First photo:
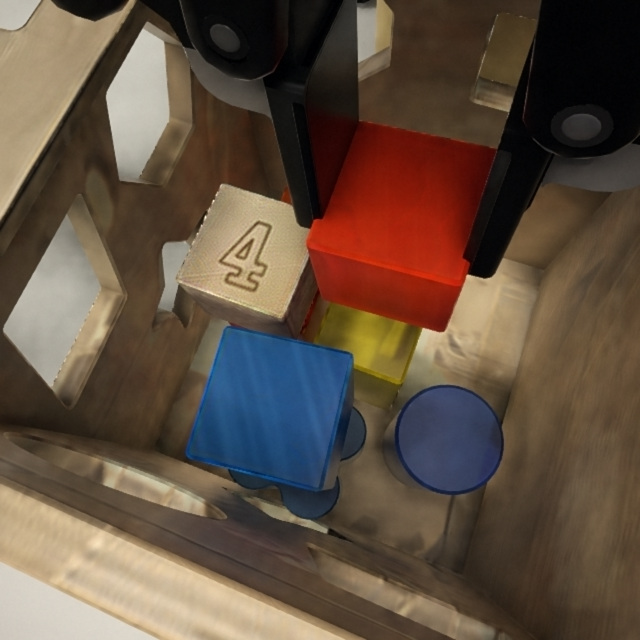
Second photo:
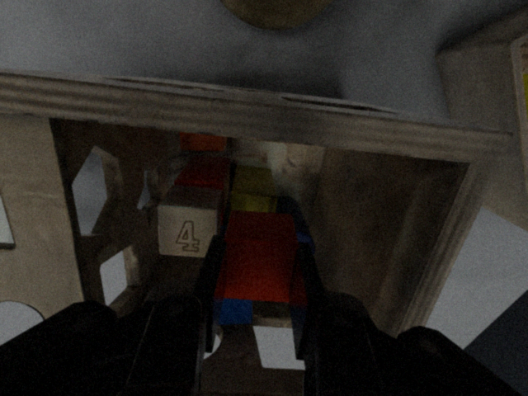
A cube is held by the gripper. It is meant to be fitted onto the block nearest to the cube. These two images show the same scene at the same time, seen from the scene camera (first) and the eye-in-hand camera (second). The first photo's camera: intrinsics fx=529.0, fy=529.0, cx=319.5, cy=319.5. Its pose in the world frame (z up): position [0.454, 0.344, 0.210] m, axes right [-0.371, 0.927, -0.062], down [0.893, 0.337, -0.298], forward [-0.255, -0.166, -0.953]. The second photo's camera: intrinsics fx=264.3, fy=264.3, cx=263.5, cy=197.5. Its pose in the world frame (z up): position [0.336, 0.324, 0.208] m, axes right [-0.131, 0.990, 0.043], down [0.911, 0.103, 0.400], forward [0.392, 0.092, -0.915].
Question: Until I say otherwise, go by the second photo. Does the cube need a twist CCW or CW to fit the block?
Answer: It needs a 3° twist CW.
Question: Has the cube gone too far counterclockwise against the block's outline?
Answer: Yes
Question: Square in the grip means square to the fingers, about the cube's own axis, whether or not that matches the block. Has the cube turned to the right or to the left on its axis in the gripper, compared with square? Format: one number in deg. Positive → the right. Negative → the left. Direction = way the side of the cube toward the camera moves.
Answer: -1
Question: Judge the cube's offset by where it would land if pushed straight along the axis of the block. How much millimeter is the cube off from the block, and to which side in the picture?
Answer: 4.0 mm to the right
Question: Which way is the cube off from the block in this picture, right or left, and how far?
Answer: Right, 4.0 mm
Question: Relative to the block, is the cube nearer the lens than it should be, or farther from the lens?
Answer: Nearer
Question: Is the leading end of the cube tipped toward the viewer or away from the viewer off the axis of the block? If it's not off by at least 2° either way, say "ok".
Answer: ok
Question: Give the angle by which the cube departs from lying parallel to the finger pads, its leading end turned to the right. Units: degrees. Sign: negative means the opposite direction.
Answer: 0
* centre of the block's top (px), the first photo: (372,323)
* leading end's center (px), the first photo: (399,260)
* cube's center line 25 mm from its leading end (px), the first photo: (403,202)
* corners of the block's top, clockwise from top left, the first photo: (344,265), (434,296), (402,385), (308,350)
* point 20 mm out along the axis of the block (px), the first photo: (374,300)
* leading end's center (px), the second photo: (260,237)
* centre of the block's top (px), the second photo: (252,215)
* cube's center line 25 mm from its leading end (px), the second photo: (258,270)
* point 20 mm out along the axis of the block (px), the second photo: (252,231)
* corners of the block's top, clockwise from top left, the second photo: (231,191), (278,196), (271,236), (227,232)
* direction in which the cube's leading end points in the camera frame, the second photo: [0.01, -0.39, 0.92]
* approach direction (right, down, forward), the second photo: [-0.04, -0.40, 0.92]
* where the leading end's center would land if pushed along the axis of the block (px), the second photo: (258,206)
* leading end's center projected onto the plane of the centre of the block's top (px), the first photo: (389,309)
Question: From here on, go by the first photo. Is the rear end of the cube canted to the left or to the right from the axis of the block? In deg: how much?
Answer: left, 3°
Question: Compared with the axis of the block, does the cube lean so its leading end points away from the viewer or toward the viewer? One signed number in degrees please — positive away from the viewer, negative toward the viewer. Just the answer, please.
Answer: -1
